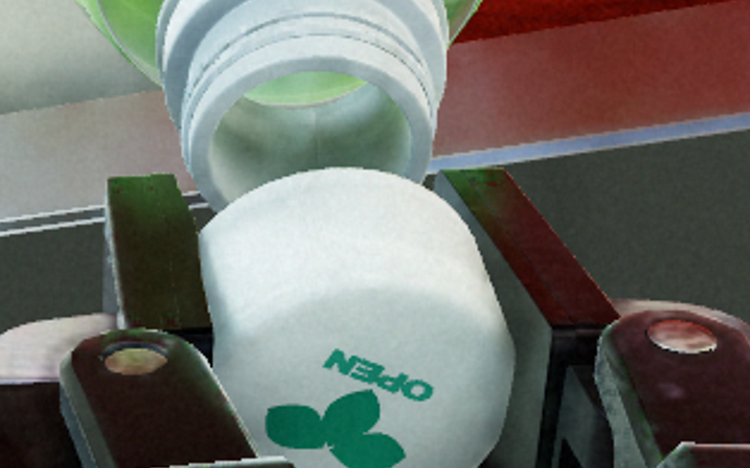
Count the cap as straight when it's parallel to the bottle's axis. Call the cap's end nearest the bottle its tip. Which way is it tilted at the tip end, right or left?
left
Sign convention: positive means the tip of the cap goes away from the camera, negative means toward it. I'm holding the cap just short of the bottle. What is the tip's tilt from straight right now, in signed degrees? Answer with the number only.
6
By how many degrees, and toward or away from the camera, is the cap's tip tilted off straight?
6 degrees, away from the camera.
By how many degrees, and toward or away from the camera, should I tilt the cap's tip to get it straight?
6 degrees, toward the camera.
